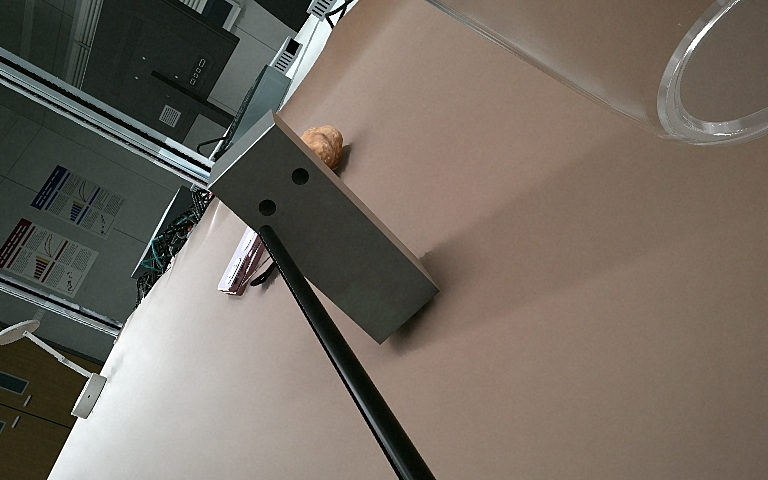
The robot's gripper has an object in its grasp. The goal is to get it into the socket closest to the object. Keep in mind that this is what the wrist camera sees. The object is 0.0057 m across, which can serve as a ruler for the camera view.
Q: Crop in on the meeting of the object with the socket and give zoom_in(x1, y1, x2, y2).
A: zoom_in(210, 170, 310, 270)
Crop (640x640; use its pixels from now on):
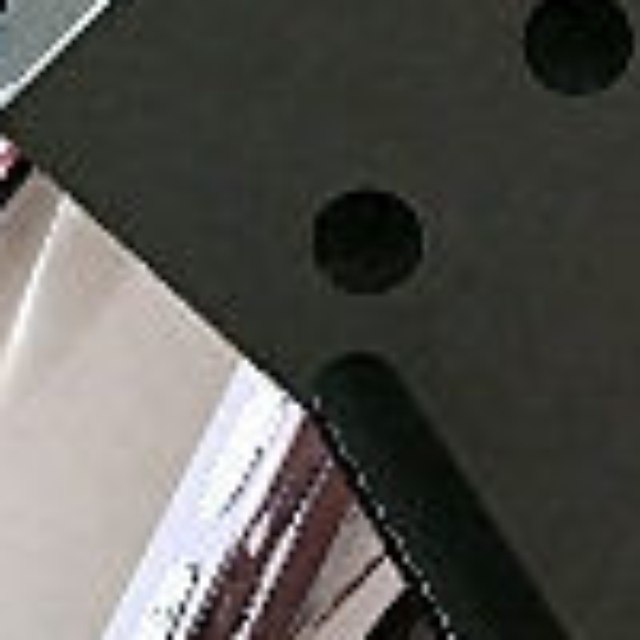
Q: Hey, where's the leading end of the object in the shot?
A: (357, 400)
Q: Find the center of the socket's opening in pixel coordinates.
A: (367, 242)
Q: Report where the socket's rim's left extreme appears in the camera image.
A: (310, 246)
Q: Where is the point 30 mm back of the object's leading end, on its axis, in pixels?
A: (482, 604)
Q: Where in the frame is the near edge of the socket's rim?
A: (363, 188)
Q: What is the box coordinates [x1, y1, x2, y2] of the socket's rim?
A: [311, 189, 423, 294]
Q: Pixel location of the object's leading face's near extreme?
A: (353, 352)
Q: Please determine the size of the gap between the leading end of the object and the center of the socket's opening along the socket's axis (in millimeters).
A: 26.3 mm
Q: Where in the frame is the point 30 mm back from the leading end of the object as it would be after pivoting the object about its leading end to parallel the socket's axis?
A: (371, 594)
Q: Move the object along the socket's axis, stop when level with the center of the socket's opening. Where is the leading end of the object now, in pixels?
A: (346, 265)
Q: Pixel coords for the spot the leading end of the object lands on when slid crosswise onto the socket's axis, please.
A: (380, 374)
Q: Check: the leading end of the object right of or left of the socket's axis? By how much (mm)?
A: Left, 1.4 mm
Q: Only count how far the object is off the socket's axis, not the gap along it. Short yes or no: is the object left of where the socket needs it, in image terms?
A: Yes
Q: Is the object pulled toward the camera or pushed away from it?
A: pushed
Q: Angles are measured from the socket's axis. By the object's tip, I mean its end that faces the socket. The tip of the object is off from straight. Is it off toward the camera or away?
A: toward
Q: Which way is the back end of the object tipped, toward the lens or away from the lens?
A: Away from the lens
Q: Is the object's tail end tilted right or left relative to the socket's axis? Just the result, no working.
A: Right
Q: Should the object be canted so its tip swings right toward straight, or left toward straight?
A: Right
